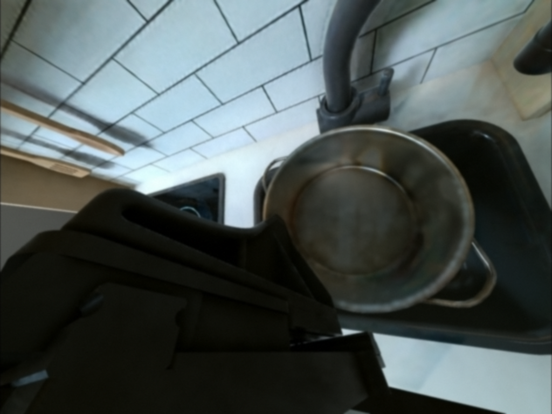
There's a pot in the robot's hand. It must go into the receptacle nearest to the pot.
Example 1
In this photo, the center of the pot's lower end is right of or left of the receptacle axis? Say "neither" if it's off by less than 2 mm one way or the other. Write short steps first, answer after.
Bottom at (345, 219), receptacle at (359, 227)
Gap along the axis ≈ 14.9 mm
Pushed straight in, it lands at (346, 221)
Its miss has a component of 12.2 px left
Scale that way ≈ 1.09 px/mm
Offset = 12.2 / 1.09 = 11.2 mm
=> Left
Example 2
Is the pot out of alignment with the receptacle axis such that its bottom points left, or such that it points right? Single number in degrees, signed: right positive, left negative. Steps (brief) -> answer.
Bottom at (345, 219)
50 mm back along its center line: (343, 209)
If it were straight, that would be at (343, 208)
The difference has a component of 0.3 px right
At about 1.62 px/mm, that's 0.3 / 1.62 = 0.2 mm
Its back end leans asin(0.2 / 50) = 0° that way
=> 0
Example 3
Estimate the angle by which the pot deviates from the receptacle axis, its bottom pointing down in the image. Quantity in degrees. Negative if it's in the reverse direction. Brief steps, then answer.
Bottom at (345, 219)
50 mm back along its center line: (343, 209)
If it were straight, that would be at (343, 208)
The difference has a component of 1.1 px down in the image
At about 1.47 px/mm, that's 1.1 / 1.47 = 0.7 mm
Its back end leans asin(0.7 / 50) = 1° that way, so its bottom points up in the image
=> -1
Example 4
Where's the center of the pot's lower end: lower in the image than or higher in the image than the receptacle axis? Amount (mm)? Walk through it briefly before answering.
Bottom at (345, 219), receptacle at (359, 227)
Gap along the axis ≈ 14.9 mm
Pushed straight in, it lands at (346, 221)
Its miss has a component of 7.2 px up in the image
Scale that way ≈ 1.0 px/mm
Offset = 7.2 / 1.0 = 7.2 mm
=> Higher, 7.2 mm
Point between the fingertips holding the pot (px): (273, 220)
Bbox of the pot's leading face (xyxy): [292, 166, 416, 279]
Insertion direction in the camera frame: [0.41, 0.21, 0.89]
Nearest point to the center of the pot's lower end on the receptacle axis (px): (359, 226)
